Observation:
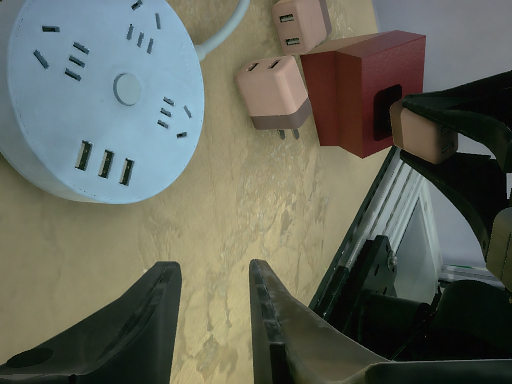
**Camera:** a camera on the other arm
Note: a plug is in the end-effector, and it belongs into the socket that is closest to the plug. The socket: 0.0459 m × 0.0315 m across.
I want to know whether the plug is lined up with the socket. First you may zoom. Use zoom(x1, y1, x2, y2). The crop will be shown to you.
zoom(340, 40, 460, 160)
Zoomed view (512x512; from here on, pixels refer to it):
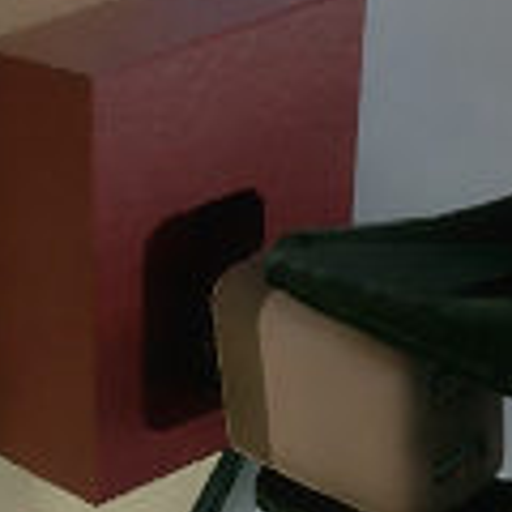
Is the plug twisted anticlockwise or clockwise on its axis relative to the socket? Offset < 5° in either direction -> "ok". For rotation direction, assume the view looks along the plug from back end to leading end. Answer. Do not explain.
Anticlockwise
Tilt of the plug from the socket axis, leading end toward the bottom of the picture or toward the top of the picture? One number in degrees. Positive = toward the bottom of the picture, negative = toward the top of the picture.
-1.5
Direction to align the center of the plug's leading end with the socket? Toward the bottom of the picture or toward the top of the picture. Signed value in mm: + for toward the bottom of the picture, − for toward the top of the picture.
0
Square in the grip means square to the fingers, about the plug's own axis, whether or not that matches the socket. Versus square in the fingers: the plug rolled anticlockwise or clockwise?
Anticlockwise
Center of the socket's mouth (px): [203, 313]
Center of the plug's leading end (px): [207, 312]
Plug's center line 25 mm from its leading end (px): [301, 353]
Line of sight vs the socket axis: 48.9°
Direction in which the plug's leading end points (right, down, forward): [-0.49, -0.44, 0.76]
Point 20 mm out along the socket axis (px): [278, 342]
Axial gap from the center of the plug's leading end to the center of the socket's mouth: 1 mm
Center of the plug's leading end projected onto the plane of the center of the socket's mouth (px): [203, 311]
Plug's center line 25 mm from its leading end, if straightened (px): [302, 349]
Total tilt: 1.6°
